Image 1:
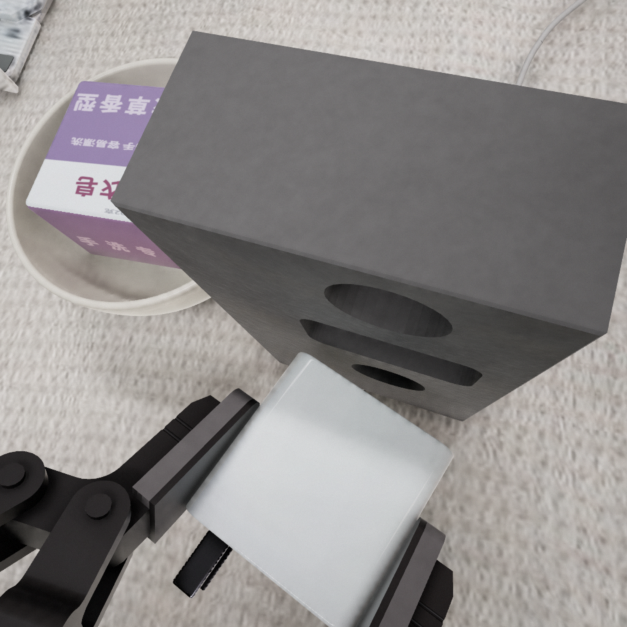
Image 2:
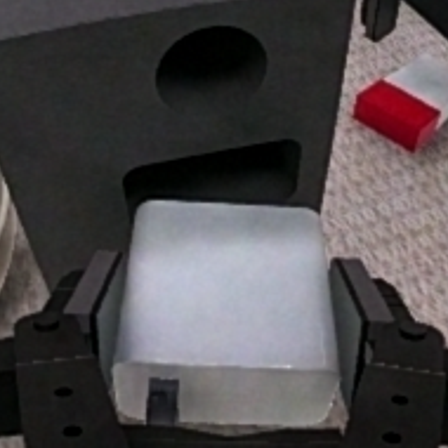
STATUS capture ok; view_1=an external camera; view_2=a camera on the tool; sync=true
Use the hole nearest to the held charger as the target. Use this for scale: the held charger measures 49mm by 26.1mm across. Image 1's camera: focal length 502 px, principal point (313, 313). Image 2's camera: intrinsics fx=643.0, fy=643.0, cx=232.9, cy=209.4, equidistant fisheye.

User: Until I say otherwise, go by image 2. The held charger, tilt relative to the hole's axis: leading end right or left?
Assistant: right
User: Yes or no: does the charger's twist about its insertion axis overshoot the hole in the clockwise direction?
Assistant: Yes
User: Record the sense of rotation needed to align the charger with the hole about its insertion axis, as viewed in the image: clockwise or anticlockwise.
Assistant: anticlockwise
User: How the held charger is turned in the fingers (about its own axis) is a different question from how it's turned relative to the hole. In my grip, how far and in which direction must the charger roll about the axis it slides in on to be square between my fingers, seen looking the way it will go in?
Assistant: 2° counterclockwise
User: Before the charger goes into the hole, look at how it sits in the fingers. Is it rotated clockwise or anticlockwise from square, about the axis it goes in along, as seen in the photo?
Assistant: It's rotated clockwise from square.
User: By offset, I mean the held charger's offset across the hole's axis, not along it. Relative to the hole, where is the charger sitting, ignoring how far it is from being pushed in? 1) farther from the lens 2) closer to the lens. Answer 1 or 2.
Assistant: 1
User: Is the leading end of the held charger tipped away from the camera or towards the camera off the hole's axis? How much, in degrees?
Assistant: 11 degrees away
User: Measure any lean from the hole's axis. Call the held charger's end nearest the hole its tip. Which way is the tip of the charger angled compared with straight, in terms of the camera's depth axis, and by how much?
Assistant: Away from the camera, 11°
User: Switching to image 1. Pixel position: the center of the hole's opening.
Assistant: (387, 353)
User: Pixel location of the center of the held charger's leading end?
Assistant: (371, 407)
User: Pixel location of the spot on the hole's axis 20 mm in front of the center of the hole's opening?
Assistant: (365, 422)
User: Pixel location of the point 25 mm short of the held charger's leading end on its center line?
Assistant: (320, 483)
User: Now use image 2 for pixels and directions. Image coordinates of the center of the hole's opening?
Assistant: (214, 185)
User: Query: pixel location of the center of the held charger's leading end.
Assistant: (227, 238)
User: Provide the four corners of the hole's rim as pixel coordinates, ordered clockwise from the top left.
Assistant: (119, 169), (303, 135), (295, 199), (131, 232)
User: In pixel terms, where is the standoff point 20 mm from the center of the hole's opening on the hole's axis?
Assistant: (232, 241)
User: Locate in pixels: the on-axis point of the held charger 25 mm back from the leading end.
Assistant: (226, 311)
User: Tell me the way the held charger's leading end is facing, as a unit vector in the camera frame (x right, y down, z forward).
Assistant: [0.01, -0.69, 0.73]
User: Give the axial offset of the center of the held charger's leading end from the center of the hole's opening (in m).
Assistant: 0.0151
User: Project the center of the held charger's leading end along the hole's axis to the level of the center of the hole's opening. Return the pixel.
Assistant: (214, 196)
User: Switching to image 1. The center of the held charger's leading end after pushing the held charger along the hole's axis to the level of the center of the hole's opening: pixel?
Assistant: (386, 357)
